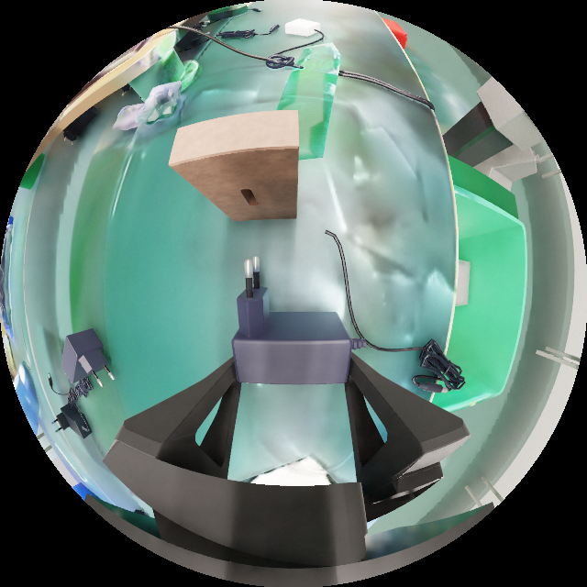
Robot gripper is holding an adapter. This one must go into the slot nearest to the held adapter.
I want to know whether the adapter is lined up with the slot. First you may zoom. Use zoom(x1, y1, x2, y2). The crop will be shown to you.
zoom(70, 100, 400, 430)
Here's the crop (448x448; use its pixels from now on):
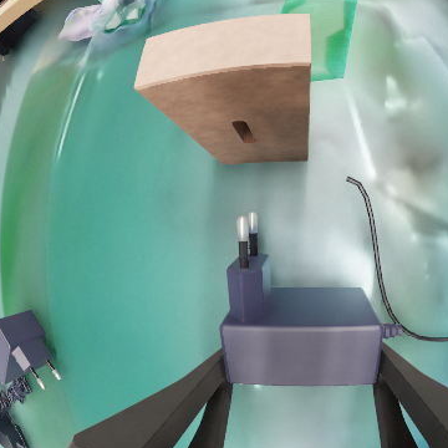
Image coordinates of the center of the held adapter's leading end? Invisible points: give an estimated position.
[247, 213]
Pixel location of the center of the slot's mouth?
[244, 133]
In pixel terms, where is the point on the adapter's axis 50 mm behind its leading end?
[254, 329]
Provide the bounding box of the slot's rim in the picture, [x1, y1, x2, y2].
[232, 120, 255, 143]
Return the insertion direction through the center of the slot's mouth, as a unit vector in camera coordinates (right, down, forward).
[-0.01, -1.00, -0.08]
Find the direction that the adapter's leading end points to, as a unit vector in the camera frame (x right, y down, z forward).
[0.00, -0.97, -0.26]
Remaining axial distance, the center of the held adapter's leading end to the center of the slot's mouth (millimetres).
31.4 mm
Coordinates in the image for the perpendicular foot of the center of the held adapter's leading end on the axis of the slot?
[243, 212]
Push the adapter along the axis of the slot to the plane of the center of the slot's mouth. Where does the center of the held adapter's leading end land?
[249, 137]
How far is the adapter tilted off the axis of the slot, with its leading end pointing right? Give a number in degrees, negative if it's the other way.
-1.8
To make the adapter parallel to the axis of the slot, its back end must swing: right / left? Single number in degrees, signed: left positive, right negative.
+1.8
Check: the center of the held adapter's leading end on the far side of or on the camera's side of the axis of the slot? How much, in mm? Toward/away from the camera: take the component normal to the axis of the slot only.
Far side, 4.5 mm
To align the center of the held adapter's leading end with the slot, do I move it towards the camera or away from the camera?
Towards
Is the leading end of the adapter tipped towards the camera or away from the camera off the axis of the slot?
Towards
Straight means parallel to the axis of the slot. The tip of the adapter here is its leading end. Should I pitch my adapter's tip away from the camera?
Yes.
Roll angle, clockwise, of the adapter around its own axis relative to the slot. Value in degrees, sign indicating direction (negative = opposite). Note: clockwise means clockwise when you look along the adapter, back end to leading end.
-0.3
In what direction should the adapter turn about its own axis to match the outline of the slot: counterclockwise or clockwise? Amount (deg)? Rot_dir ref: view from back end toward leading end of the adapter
Clockwise, 0.3°
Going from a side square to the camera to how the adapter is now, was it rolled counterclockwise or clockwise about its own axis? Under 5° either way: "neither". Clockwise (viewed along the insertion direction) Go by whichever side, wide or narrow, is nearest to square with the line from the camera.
Counterclockwise
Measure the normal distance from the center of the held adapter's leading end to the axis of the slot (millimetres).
4.8 mm
